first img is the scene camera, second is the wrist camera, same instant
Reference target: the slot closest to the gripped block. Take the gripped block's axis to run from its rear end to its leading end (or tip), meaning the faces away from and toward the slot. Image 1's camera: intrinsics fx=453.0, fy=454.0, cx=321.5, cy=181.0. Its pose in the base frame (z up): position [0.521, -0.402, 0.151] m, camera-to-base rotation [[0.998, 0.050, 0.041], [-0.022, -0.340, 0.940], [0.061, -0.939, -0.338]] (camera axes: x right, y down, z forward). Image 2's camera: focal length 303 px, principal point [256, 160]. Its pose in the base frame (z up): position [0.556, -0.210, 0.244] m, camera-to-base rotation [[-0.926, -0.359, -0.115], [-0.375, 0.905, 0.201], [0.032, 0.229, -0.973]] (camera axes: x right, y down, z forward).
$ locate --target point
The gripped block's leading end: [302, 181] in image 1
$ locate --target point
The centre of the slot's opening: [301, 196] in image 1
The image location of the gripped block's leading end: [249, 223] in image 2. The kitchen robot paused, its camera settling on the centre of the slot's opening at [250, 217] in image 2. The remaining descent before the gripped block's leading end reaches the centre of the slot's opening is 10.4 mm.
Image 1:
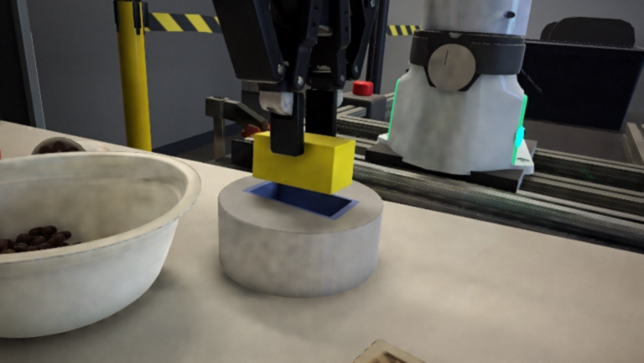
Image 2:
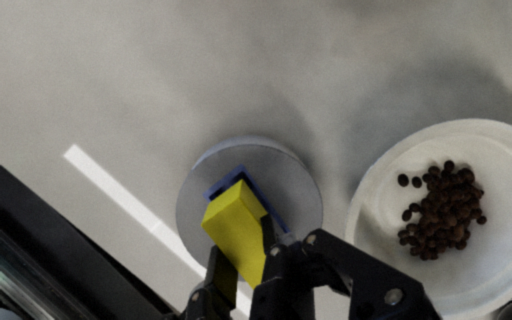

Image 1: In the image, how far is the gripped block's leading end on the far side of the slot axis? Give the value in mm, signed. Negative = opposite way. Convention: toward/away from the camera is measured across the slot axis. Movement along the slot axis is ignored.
0
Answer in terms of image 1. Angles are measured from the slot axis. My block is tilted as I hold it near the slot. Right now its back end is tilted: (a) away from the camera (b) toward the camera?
a
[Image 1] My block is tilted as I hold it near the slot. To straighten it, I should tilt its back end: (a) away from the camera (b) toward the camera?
b
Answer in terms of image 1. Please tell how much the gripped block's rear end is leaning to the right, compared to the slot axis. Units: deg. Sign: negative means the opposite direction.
-1
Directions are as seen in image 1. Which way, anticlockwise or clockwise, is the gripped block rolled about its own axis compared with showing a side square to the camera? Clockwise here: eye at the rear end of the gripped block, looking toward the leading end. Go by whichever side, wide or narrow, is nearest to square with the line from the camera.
clockwise
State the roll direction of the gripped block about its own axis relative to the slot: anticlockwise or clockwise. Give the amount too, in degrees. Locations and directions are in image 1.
1° clockwise
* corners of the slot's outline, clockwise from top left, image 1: [248, 191], [278, 179], [355, 201], [329, 217]
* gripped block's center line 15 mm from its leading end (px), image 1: [303, 158]
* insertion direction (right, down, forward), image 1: [-0.06, 0.94, 0.34]
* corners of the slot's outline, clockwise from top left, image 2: [206, 195], [243, 170], [291, 238], [256, 260]
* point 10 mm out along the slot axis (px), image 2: [250, 223]
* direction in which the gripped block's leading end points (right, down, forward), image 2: [-0.01, -0.31, 0.95]
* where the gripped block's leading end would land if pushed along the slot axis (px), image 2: [249, 217]
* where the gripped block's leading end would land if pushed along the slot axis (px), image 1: [301, 196]
